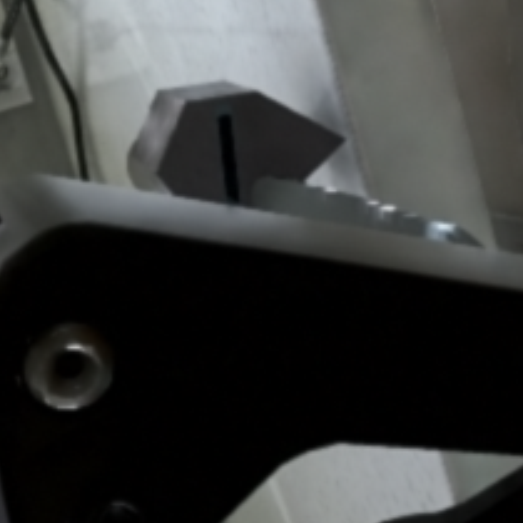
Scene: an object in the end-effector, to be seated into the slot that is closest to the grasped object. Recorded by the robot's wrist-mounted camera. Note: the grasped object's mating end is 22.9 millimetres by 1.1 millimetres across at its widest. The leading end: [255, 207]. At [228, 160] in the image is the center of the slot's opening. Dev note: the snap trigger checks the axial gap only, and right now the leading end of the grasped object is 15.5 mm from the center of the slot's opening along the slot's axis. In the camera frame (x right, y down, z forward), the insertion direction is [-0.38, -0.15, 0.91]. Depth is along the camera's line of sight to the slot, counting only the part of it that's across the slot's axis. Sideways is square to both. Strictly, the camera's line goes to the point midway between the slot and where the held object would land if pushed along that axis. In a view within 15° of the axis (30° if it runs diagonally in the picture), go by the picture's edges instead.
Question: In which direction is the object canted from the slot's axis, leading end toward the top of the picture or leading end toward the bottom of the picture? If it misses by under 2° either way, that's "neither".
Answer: Down
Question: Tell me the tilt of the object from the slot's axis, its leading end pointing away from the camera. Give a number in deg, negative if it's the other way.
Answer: -2.7
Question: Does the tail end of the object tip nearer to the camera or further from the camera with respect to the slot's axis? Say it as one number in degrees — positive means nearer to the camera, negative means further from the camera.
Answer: -2.7
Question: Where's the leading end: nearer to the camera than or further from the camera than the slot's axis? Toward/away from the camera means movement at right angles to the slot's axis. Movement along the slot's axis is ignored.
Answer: Further
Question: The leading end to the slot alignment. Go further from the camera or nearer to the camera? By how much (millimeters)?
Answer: 7.3 mm nearer
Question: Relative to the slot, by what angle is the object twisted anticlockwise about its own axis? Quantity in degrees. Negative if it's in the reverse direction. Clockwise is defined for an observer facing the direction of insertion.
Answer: 13.6
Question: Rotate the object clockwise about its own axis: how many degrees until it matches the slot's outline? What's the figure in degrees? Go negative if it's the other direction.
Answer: 13.6
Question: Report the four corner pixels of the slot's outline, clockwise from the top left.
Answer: [217, 115], [230, 113], [240, 204], [227, 206]
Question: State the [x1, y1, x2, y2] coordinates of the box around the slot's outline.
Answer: [217, 113, 240, 206]
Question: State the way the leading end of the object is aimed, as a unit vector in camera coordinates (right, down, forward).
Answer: [-0.46, -0.09, 0.88]
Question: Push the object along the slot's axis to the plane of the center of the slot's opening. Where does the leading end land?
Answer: [236, 196]
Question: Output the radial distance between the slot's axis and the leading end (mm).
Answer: 10.5
